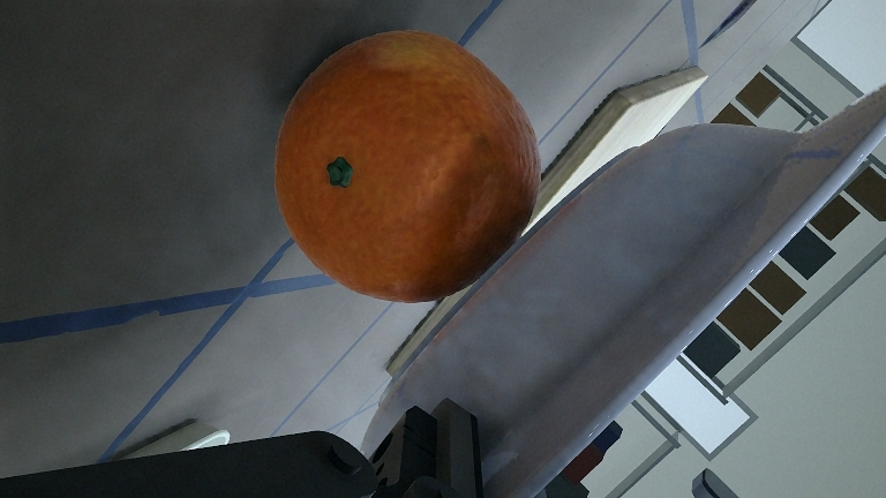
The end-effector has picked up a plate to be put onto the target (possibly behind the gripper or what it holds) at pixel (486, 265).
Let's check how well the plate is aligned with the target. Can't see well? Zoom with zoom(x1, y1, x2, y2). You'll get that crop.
zoom(300, 70, 710, 480)
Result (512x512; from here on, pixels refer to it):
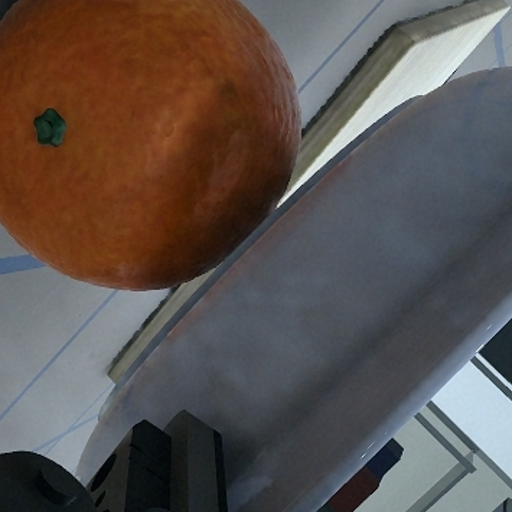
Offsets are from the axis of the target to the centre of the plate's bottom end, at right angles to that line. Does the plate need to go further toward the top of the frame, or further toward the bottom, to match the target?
Further toward the bottom
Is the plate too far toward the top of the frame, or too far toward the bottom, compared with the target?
Too far toward the top
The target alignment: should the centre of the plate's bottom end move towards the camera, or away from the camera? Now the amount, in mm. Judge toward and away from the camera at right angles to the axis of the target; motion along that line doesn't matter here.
Can't tell exactly from this view: probably between 6 mm towards and 5 mm away. I'd look again from closer, or from another side.
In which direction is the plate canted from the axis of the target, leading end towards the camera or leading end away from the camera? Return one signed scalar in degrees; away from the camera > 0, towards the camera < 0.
0
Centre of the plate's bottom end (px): [263, 262]
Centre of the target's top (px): [233, 244]
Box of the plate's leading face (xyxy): [96, 93, 425, 423]
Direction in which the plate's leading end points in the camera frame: [-0.69, -0.70, 0.18]
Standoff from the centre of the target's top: 8 mm
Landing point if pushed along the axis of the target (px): [238, 237]
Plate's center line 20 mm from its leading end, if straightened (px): [326, 325]
